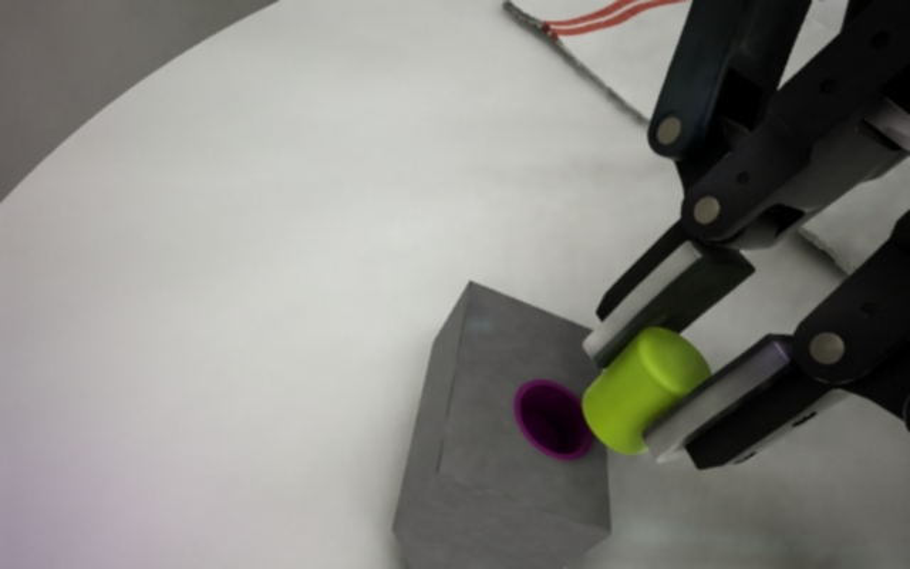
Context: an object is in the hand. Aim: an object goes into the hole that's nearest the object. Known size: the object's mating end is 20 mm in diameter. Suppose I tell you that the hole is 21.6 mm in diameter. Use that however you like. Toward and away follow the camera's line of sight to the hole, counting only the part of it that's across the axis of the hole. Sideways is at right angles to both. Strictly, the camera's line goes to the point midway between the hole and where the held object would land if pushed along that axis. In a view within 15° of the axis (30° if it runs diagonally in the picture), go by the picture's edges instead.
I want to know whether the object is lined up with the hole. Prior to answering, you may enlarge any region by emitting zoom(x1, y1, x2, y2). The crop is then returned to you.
zoom(450, 299, 720, 569)
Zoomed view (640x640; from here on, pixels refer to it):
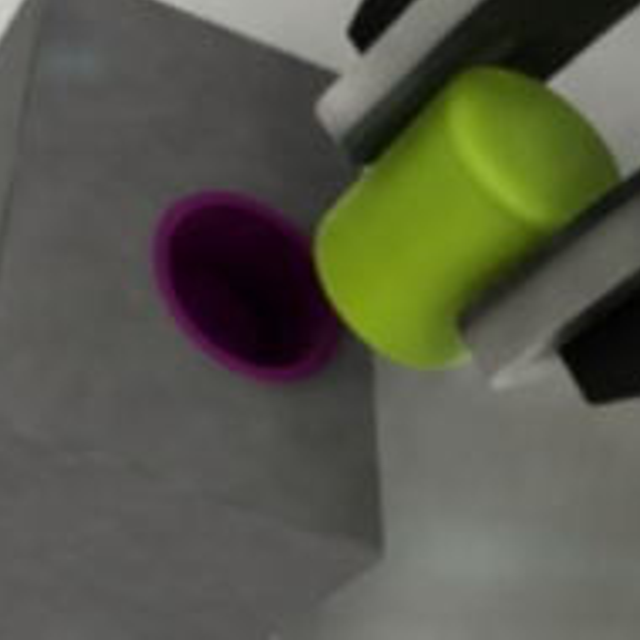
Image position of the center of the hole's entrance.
(248, 282)
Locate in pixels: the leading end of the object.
(396, 284)
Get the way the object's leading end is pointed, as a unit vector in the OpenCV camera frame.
[-0.39, 0.66, 0.65]
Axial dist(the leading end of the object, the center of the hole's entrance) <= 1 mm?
no
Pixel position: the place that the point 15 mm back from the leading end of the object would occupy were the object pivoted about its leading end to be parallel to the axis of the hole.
(481, 204)
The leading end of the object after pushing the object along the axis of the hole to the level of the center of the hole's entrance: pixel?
(298, 374)
